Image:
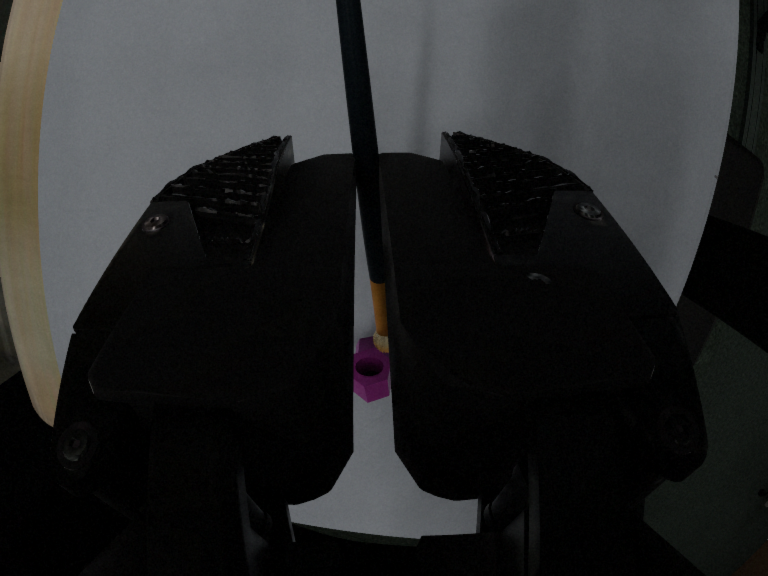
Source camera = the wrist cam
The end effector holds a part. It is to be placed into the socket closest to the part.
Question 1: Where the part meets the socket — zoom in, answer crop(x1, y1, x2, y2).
crop(320, 270, 450, 400)
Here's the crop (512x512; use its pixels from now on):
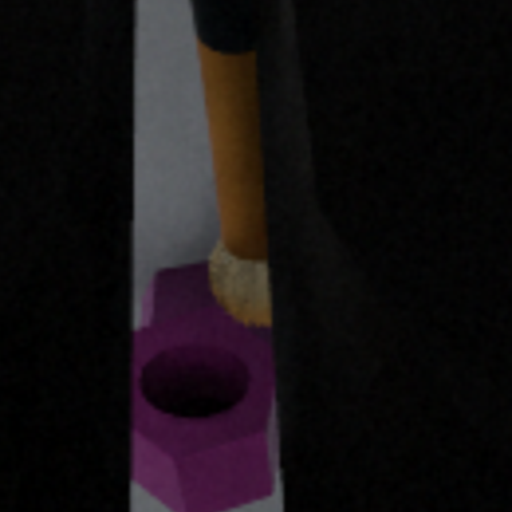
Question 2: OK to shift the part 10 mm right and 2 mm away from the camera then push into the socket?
Not yet. That move goes the wrong way. Tilt the part's tail end 4° away from the camera, pivoting on its leading end. Move the part 10 mm left and 2 mm away from the camera. Then slide it straight in.
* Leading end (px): [266, 308]
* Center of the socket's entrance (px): [194, 380]
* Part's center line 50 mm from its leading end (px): [234, 34]
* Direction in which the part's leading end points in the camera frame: [0.07, 0.62, 0.78]
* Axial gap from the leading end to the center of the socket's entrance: 18 mm
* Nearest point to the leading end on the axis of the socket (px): [180, 302]
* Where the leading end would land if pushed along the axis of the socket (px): [274, 386]
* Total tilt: 4°
